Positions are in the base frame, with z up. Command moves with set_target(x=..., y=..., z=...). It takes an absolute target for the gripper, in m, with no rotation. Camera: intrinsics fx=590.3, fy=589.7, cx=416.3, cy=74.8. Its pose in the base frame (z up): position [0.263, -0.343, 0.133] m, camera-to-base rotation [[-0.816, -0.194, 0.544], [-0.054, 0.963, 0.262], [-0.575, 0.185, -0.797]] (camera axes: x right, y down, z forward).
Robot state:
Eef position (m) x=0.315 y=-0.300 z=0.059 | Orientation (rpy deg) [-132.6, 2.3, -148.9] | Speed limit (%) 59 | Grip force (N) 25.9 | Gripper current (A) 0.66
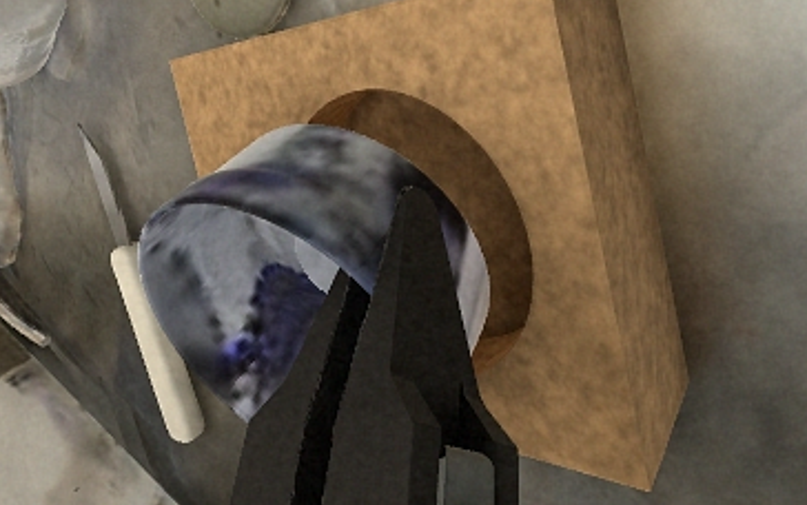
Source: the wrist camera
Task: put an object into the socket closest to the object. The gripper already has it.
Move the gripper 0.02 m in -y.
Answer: set_target(x=0.315, y=-0.320, z=0.059)
